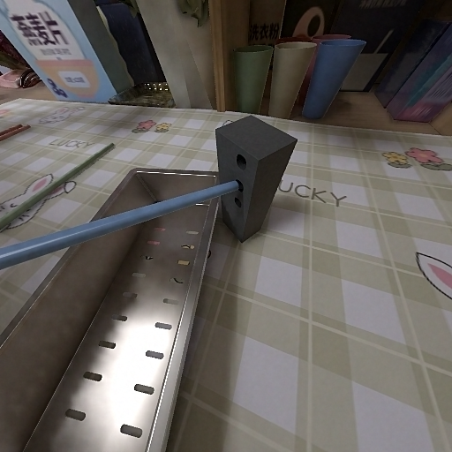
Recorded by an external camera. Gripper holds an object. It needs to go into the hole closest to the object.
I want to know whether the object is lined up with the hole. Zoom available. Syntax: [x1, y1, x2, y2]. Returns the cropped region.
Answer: [170, 130, 270, 230]
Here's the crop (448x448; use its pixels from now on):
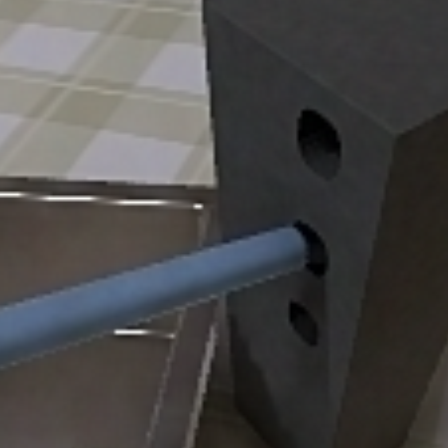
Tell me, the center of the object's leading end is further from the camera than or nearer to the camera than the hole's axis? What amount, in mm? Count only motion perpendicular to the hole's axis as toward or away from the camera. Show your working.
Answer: Leading end at (301, 245), hole at (309, 249)
Gap along the axis ≈ 1.6 mm
Pushed straight in, it lands at (311, 239)
Its miss has a component of 5.9 px nearer to the camera
Scale that way ≈ 3.98 px/mm
Offset = 5.9 / 3.98 = 1.5 mm
Answer: 1.5 mm nearer
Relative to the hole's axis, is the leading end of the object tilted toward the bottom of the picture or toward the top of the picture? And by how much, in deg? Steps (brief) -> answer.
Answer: Leading end at (301, 245)
30 mm back along its center line: (70, 317)
If it were straight, that would be at (94, 362)
The difference has a component of 52.2 px toward the top of the picture
At about 9.13 px/mm, that's 52.2 / 9.13 = 5.7 mm
Its tail end leans asin(5.7 / 30) = 11° that way, so its leading end points toward the bottom of the picture
Answer: 11° down
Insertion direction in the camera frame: [0.80, -0.53, 0.28]
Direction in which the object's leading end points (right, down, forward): [0.89, -0.36, 0.28]
